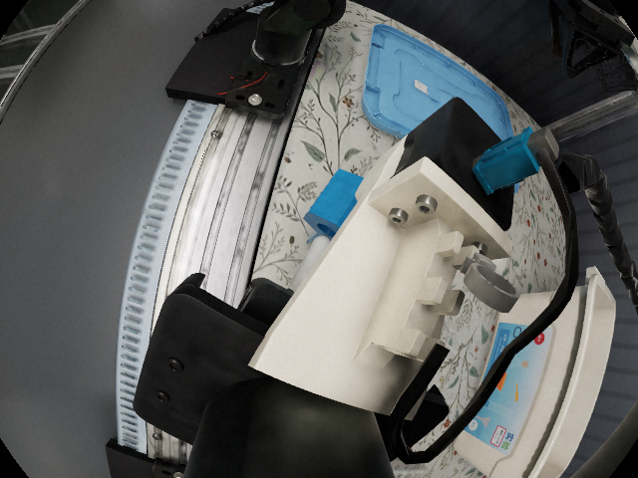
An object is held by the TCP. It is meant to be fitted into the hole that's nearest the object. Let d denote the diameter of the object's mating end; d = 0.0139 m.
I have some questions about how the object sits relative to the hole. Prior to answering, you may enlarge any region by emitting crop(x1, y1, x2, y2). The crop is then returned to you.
crop(270, 220, 370, 320)
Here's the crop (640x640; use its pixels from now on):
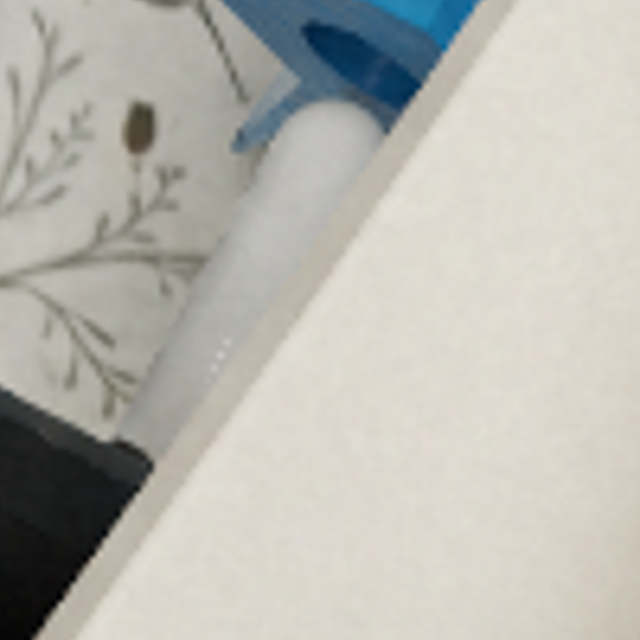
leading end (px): [356, 108]
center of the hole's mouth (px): [365, 67]
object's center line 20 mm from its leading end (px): [279, 258]
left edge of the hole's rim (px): [303, 26]
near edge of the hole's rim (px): [377, 47]
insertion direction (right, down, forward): [0.53, -0.81, 0.26]
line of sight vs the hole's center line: 73°
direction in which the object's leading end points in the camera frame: [0.43, -0.82, 0.36]
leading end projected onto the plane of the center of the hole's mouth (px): [380, 72]

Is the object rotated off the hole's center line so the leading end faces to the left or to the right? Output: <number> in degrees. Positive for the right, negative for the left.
-5

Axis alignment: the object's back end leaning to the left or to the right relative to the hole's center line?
right

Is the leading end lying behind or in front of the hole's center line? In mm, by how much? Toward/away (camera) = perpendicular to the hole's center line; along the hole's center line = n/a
Unclear from this view: probably between 6.0 mm in front and 5.0 mm behind. I'd look again from closer, or from another side.

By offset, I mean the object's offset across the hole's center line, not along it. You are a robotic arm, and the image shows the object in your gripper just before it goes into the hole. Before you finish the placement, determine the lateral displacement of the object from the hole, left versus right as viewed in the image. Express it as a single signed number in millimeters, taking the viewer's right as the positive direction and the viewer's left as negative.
+1.7 mm

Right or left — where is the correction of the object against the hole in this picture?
Left

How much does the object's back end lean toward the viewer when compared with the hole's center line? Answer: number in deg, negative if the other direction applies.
+6
